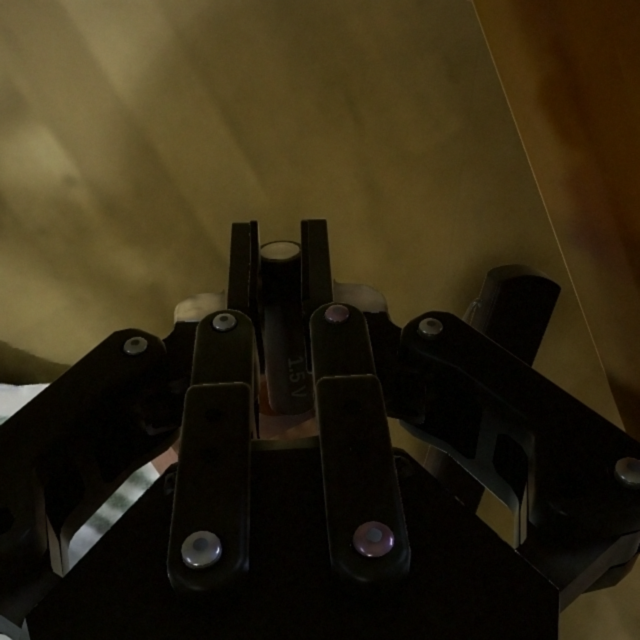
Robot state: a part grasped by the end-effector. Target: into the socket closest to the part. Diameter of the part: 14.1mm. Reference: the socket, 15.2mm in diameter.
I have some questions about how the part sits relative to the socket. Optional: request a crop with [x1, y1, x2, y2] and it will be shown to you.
[150, 240, 380, 470]
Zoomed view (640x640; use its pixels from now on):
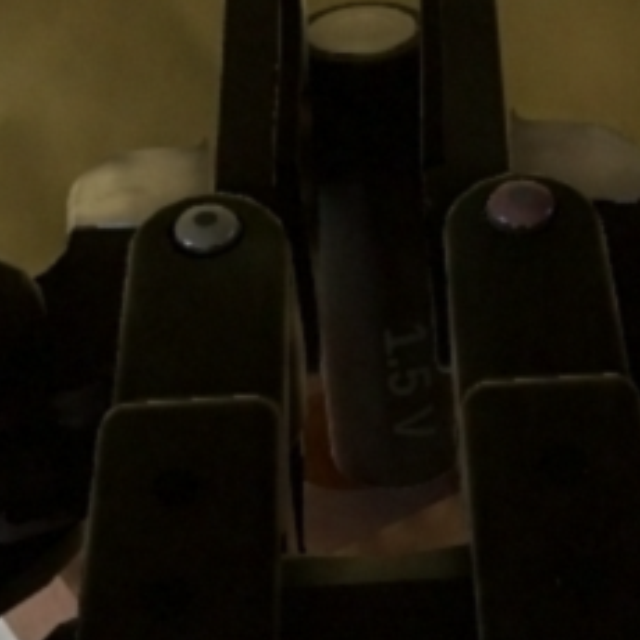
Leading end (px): (400, 460)
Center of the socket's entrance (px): (347, 438)
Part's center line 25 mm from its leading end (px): (382, 260)
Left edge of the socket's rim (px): (275, 436)
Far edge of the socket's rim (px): (349, 388)
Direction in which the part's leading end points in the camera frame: [0.05, 0.86, 0.51]
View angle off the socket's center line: 45°
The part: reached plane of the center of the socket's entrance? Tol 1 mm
Yes
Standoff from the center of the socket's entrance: 1 mm
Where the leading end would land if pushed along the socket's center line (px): (399, 466)
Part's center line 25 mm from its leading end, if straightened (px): (407, 282)
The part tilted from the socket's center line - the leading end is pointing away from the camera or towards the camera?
Towards
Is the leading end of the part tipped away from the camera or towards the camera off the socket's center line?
Towards
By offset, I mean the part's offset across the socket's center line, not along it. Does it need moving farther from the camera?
Yes.
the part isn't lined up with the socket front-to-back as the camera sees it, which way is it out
forward, toward the camera
